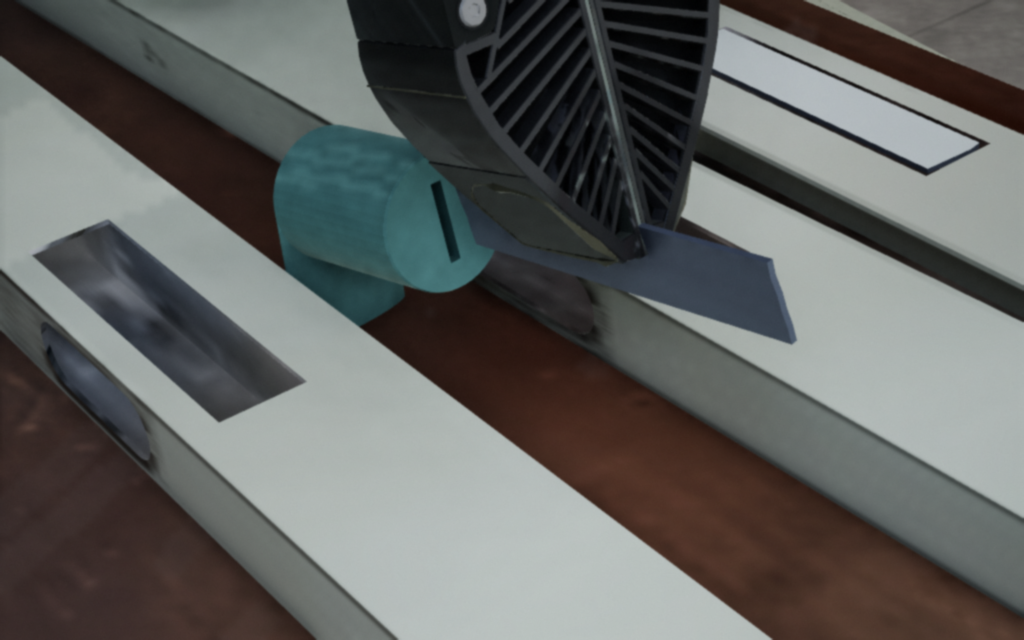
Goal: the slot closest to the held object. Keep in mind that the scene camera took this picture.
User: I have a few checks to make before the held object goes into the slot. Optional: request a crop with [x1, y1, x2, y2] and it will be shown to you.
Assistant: [320, 90, 530, 300]
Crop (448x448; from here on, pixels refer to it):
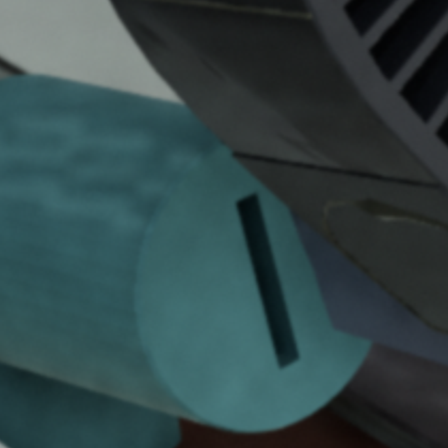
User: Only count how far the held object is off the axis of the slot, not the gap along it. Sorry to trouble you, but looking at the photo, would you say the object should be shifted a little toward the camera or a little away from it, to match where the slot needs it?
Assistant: away
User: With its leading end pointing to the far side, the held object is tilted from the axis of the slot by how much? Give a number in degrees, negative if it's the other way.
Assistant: -1
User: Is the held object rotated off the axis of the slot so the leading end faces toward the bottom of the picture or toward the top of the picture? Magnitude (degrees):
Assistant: 2° up
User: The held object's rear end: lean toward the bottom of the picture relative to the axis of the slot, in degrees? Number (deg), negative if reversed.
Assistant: 2
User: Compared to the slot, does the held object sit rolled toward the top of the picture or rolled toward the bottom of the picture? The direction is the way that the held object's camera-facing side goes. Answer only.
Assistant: Down
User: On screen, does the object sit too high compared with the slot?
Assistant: Yes
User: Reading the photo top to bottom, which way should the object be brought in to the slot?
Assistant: Toward the bottom
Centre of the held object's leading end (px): [310, 250]
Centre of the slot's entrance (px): [268, 281]
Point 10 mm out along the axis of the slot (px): [340, 300]
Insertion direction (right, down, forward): [-0.61, -0.19, 0.77]
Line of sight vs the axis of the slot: 37°
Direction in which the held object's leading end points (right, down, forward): [-0.61, -0.22, 0.76]
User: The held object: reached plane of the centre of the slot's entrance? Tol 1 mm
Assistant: No
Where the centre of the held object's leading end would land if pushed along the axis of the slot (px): [210, 226]
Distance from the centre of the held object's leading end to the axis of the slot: 8 mm
